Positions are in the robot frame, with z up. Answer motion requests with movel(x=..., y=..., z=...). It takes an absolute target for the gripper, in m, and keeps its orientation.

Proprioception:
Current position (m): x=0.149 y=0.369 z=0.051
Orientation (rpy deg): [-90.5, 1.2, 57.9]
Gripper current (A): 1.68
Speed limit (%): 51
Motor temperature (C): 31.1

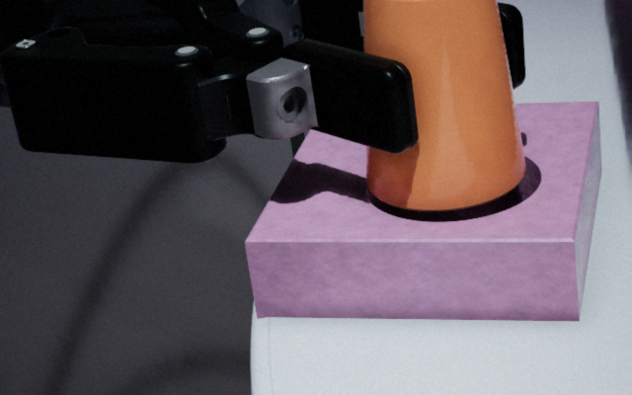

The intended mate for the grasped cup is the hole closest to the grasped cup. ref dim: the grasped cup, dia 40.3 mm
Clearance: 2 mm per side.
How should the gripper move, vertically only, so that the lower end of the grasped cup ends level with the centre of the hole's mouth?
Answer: movel(x=0.149, y=0.369, z=0.050)
